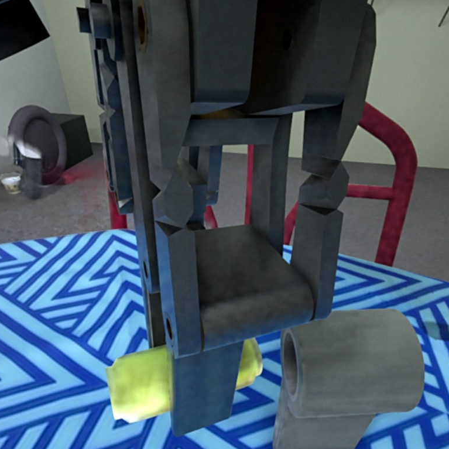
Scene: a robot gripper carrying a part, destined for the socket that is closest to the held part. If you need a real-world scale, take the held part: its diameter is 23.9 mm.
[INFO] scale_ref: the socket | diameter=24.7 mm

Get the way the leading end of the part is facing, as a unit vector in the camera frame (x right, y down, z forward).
[0.91, -0.17, 0.38]
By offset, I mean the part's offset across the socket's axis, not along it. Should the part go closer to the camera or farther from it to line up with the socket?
Closer
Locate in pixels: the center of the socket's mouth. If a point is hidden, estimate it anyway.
(289, 363)
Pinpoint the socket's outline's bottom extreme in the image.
(292, 395)
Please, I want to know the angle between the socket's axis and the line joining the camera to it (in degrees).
78°
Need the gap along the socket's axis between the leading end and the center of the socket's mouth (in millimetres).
14.8 mm
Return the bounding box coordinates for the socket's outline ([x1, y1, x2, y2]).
[283, 332, 297, 395]
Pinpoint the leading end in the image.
(252, 353)
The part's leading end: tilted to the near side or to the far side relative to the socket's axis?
Far side
